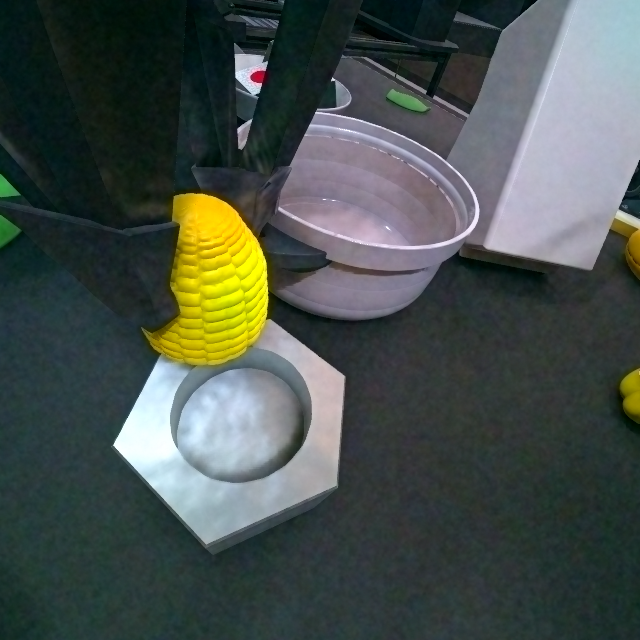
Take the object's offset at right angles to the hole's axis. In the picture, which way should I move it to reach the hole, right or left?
right
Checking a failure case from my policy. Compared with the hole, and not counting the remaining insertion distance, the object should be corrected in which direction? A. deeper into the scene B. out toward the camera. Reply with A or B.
B
